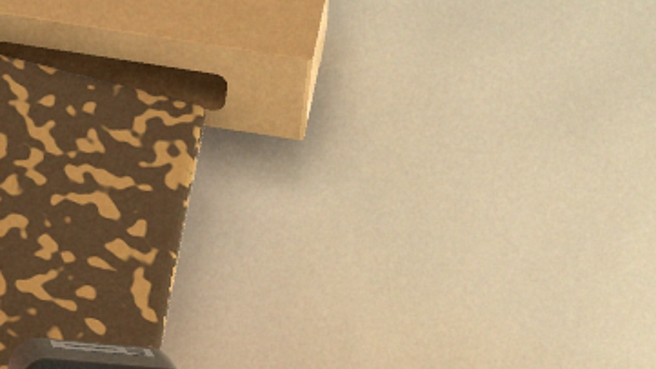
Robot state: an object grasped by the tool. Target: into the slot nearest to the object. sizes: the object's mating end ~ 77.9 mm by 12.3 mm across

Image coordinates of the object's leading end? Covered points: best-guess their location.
[74, 80]
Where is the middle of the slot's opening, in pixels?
[90, 73]
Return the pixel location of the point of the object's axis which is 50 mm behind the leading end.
[42, 222]
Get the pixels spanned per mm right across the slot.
3.5
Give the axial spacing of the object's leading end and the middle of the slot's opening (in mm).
5.0 mm
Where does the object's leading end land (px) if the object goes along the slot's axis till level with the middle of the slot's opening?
[77, 69]
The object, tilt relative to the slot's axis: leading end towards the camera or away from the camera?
towards
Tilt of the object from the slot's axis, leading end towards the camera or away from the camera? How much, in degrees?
towards, 15°
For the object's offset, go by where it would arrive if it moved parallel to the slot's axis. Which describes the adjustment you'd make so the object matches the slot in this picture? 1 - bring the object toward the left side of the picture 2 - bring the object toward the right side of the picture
2
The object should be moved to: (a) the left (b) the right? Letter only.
b
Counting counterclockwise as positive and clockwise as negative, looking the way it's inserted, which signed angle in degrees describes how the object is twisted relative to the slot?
-9°
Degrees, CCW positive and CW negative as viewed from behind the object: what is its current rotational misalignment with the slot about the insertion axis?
-9°
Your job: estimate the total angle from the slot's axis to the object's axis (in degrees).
15°
